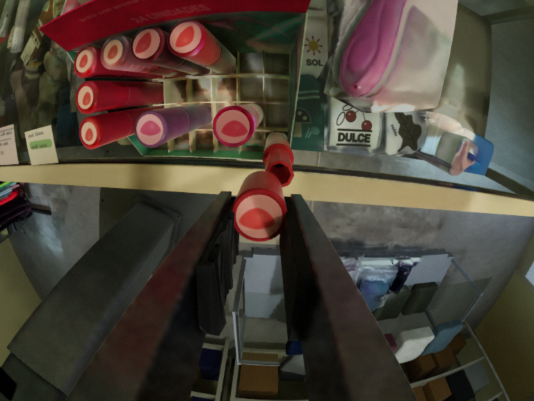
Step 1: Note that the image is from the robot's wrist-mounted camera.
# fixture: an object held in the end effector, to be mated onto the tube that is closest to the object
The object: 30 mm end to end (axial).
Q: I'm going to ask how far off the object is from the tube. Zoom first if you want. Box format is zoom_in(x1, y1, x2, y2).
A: zoom_in(180, 120, 320, 260)
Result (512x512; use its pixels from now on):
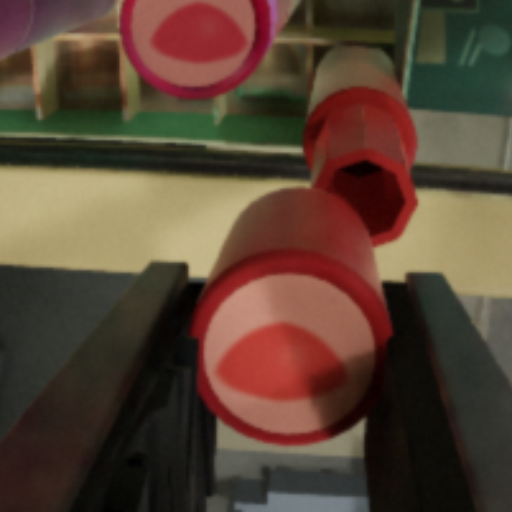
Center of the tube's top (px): [363, 201]
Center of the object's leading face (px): [298, 259]
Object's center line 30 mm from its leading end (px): [289, 356]
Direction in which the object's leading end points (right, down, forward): [0.00, -0.30, 0.96]
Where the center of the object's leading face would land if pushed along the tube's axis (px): [301, 239]
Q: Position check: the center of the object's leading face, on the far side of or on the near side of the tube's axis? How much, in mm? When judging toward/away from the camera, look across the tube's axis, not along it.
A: Far side, 5.3 mm
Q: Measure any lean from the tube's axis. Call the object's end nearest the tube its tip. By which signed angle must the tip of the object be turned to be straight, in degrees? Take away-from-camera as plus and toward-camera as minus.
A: -7°
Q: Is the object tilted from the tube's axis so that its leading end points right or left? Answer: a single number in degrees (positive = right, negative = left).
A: -1
